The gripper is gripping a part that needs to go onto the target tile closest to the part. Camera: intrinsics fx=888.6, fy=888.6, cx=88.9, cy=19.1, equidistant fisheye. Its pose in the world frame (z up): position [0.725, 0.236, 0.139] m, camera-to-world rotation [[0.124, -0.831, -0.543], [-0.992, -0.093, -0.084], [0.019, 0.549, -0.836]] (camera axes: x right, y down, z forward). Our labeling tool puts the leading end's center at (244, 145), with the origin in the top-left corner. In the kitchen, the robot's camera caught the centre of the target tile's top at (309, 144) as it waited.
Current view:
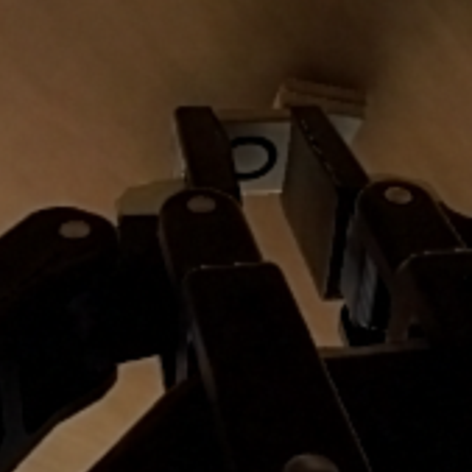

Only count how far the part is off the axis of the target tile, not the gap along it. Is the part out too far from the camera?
No

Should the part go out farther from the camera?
Yes

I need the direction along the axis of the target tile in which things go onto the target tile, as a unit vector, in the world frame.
[0.00, 0.00, -1.00]

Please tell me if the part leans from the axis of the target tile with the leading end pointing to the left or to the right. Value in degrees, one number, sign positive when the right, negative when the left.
-1

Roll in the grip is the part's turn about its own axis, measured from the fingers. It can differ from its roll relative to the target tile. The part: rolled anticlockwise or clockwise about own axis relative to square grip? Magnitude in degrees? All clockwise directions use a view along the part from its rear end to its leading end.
Clockwise, 1°

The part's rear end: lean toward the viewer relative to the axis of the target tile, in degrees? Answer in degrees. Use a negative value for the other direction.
4

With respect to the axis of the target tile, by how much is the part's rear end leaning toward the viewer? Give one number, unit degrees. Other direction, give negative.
4

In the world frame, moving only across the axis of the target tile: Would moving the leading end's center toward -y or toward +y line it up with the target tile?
-y

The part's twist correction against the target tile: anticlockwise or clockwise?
The twist correction is clockwise.

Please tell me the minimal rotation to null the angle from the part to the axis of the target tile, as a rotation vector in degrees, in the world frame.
[1, -4, 0]

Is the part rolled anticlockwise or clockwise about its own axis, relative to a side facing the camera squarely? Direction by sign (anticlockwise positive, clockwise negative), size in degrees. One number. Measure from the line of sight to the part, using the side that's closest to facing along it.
-18

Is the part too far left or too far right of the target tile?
left

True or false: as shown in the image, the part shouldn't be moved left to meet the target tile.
True
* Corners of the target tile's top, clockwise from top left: (284, 100), (369, 116), (331, 184), (250, 171)
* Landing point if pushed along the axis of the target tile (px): (242, 136)
